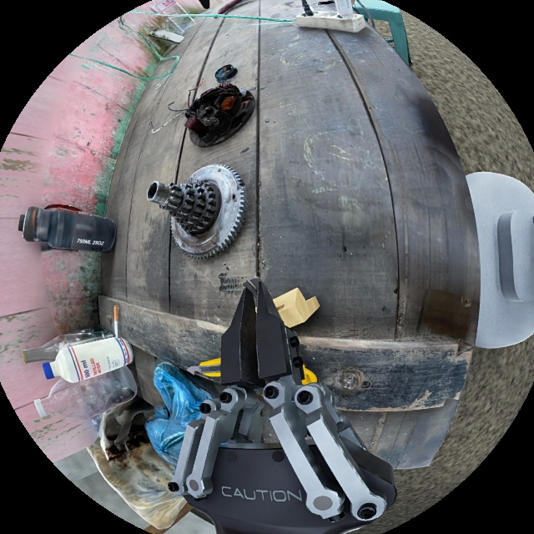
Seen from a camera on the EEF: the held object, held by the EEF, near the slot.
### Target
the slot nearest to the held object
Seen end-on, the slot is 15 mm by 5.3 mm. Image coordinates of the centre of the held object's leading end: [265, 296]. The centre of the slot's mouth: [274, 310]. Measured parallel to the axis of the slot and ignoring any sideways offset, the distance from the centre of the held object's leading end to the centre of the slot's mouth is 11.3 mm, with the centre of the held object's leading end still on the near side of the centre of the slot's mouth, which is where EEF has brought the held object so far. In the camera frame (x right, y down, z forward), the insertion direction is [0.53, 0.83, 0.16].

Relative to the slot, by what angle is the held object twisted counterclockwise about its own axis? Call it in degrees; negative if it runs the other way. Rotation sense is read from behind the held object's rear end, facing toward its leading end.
+0.5
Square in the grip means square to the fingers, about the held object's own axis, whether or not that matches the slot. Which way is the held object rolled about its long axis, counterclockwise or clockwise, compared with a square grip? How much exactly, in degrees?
clockwise, 0.7°
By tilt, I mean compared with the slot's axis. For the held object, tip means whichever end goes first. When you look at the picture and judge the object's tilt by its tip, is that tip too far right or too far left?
The tip is too far right.
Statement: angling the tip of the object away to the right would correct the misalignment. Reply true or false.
false
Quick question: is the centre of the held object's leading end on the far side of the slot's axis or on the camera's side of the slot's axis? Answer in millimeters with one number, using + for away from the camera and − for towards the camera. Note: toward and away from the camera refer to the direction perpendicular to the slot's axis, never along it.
+0.4
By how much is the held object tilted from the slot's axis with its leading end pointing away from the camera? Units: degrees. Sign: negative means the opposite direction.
+27.0
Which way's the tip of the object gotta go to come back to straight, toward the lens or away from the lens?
Toward
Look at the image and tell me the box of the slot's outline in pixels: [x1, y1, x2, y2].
[264, 303, 284, 316]
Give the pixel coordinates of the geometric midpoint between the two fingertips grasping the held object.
[255, 283]
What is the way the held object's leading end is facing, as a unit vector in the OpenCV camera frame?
[0.51, 0.62, 0.59]
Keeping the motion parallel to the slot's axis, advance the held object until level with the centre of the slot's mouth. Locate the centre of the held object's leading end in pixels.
[274, 310]
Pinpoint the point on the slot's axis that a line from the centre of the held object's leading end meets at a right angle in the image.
[265, 296]
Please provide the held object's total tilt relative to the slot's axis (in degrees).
28.0°
